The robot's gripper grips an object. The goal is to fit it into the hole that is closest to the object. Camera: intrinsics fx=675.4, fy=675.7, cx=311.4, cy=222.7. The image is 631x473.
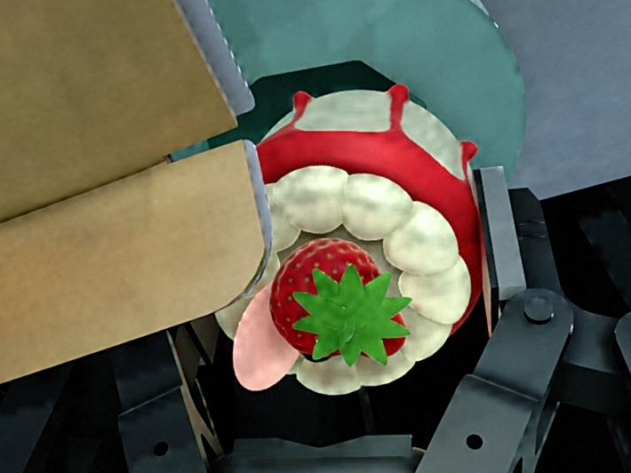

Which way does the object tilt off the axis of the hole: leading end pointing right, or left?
Right

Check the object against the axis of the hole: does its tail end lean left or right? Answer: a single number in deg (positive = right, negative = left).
-12.2

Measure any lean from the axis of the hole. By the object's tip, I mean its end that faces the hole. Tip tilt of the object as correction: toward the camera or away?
As correction, the tip should be tilted 18.4° toward the camera.

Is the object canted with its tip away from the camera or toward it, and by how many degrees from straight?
Tip away from the camera, 18.4°

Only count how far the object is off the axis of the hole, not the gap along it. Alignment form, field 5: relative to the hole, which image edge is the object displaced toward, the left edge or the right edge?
Right edge

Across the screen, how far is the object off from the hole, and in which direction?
8.0 mm to the right

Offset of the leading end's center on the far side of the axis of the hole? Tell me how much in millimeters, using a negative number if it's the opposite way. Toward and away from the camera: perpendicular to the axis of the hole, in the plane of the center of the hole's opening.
-1.2

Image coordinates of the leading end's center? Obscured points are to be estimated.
[355, 205]

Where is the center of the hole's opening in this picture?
[317, 168]

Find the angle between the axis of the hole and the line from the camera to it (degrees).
40.2

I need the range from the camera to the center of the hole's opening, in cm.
20.0 cm

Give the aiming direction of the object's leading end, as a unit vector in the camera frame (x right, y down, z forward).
[0.14, -0.48, 0.87]

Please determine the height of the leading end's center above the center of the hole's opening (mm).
20.5

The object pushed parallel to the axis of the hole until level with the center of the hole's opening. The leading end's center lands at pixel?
[343, 158]

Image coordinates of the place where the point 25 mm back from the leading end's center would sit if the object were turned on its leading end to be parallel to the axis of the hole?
[374, 274]
